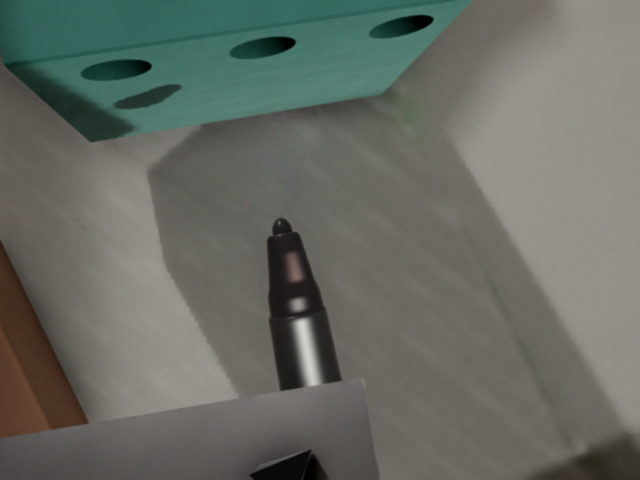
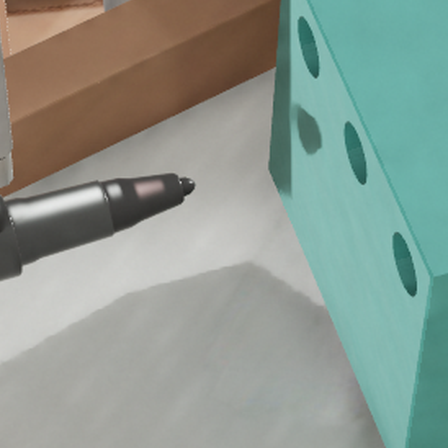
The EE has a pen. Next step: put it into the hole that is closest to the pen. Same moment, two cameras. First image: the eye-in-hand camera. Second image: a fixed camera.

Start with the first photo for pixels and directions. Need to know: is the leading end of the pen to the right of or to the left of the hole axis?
left
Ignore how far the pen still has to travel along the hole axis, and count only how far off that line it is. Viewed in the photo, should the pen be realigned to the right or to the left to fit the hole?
Right
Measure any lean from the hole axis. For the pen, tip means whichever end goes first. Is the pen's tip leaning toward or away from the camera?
It's leaning toward the camera.
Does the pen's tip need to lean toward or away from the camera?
It needs to lean away from the camera.
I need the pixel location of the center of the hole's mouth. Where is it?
(262, 48)
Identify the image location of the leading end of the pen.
(279, 217)
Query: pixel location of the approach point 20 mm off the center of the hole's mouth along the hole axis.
(283, 156)
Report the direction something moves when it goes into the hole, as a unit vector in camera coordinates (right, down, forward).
[-0.19, -0.98, 0.00]
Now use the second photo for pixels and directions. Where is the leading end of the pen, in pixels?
(195, 183)
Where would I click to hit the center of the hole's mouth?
(355, 153)
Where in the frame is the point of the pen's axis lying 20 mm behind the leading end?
(92, 211)
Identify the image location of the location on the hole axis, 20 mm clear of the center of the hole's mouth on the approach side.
(254, 179)
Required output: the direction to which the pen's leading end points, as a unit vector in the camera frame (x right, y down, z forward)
[0.95, -0.25, 0.19]
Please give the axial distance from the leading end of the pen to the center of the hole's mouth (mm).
30.7
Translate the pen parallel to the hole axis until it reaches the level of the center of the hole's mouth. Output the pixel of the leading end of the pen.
(350, 143)
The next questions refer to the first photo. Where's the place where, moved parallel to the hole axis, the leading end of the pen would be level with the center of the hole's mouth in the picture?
(247, 51)
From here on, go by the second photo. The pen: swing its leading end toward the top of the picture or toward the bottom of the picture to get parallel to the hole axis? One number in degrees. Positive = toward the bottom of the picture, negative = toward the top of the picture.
1
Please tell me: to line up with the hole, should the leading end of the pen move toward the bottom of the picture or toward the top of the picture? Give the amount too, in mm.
2.0 mm down
